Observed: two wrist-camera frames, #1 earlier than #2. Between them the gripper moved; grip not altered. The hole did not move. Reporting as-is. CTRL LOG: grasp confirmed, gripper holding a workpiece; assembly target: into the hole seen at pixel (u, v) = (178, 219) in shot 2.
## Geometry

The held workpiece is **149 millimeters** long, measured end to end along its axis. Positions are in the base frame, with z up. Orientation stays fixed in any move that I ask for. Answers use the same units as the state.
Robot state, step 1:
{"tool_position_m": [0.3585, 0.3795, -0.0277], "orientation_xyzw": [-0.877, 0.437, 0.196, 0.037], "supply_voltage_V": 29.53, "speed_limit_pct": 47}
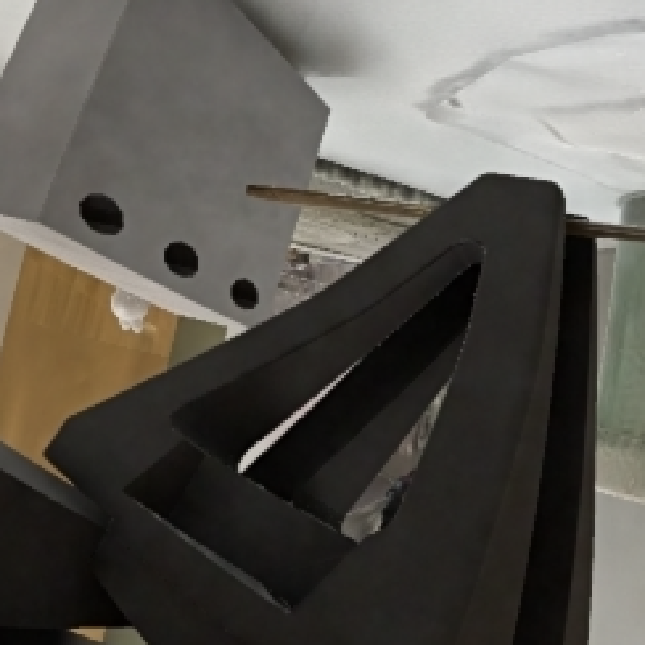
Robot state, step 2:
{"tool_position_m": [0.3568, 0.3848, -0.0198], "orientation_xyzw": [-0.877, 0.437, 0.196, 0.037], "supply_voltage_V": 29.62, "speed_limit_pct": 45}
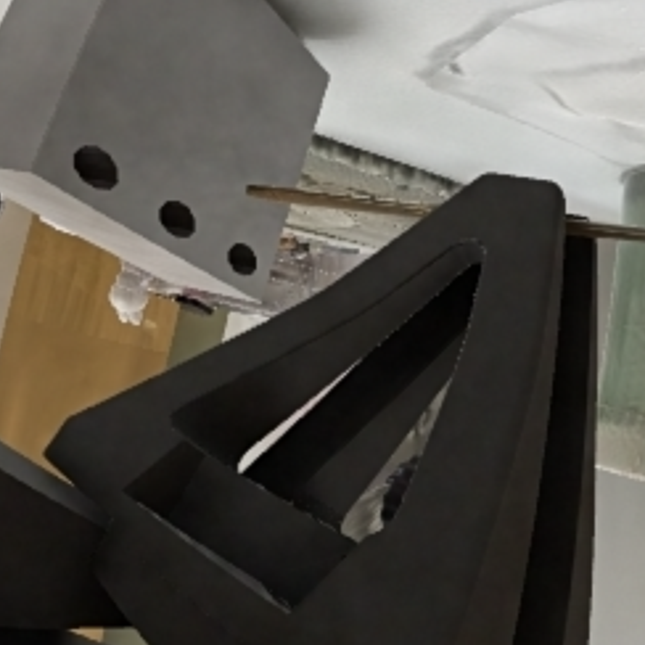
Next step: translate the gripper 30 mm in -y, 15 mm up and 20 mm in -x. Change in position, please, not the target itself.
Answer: [-0.0200, -0.0300, 0.0150]
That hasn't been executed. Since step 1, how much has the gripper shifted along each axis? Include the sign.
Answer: [-0.0017, 0.0053, 0.0079]
